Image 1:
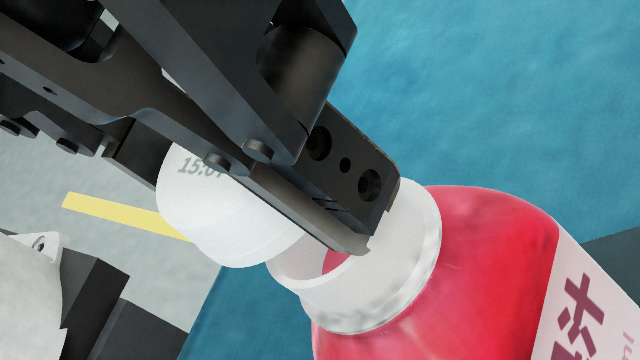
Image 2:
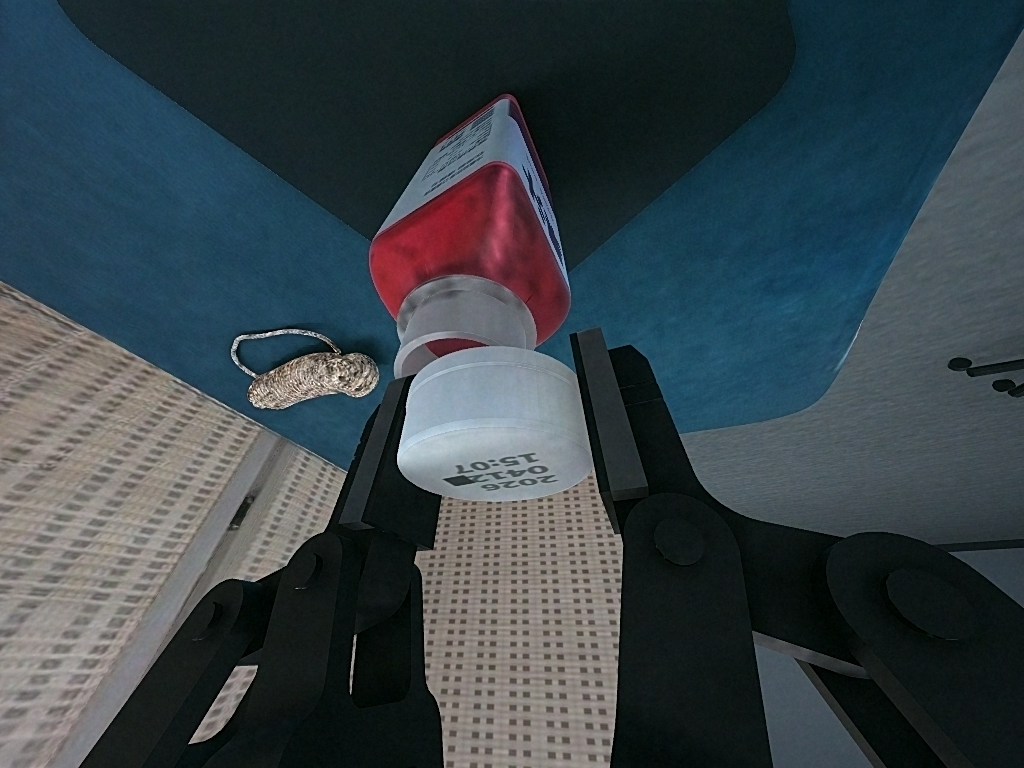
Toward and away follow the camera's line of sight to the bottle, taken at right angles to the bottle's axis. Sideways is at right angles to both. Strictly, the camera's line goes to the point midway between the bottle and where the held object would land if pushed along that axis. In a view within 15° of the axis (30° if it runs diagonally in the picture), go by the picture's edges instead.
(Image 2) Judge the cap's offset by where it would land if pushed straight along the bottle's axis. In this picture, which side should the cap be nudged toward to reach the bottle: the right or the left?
It should be nudged toward the left.
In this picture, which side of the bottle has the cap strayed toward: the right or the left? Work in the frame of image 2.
It has strayed toward the right.
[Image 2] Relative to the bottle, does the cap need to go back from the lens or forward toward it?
Back from the lens, 3.4 mm.
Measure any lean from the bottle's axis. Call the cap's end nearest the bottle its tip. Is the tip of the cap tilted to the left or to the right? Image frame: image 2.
The tip is tilted to the left.
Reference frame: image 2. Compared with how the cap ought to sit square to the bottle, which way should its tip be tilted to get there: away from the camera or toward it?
Away from the camera
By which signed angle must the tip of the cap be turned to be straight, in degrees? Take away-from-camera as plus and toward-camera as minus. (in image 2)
+3°
